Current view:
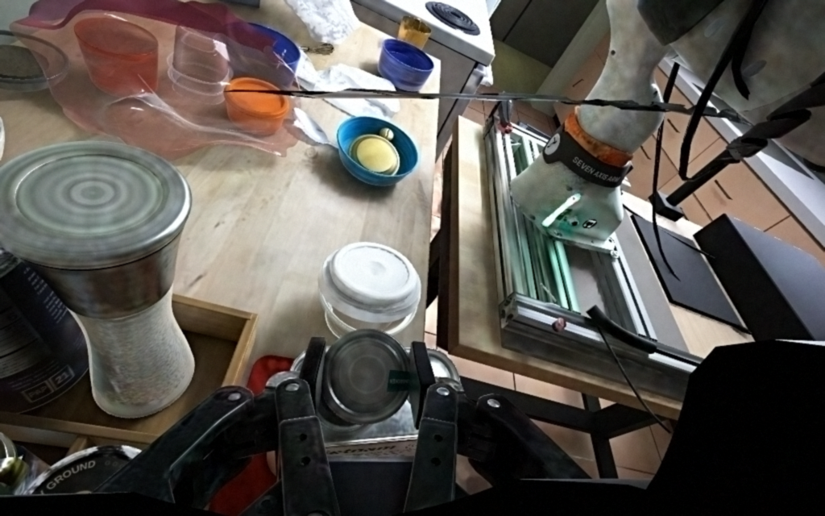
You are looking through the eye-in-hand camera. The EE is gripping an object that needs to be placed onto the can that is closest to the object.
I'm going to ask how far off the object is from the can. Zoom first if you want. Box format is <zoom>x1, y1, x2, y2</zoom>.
<zoom>240, 296, 460, 516</zoom>
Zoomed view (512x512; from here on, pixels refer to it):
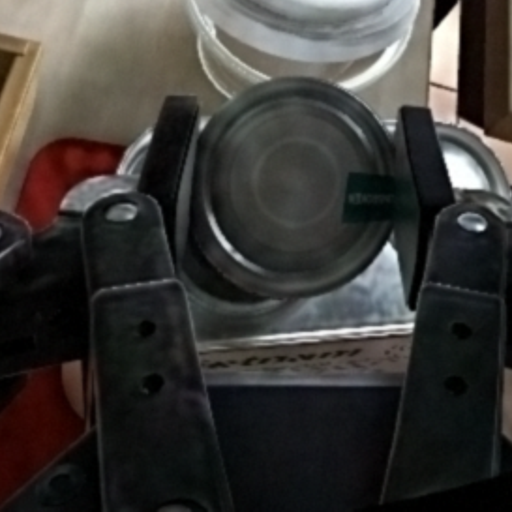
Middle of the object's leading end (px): (291, 190)
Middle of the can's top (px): (254, 210)
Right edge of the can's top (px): (326, 221)
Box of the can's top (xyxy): [178, 139, 325, 288]
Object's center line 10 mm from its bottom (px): (295, 183)
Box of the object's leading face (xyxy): [187, 90, 389, 299]
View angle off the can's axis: 25°
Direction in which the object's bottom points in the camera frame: [-0.21, 0.42, 0.88]
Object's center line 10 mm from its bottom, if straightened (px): (305, 171)
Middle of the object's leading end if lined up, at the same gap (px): (304, 145)
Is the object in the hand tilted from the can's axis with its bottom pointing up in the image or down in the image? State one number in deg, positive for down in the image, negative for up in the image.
-14
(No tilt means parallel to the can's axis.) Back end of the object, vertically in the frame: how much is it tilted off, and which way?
14°, down
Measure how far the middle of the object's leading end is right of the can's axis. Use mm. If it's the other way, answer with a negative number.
-2.1
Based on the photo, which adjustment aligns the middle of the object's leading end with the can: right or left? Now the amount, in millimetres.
Right, 2.1 mm
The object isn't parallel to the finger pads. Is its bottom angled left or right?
Left
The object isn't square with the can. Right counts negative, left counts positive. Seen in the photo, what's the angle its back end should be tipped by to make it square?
-10°
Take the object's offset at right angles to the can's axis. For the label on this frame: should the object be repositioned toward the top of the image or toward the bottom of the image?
Top
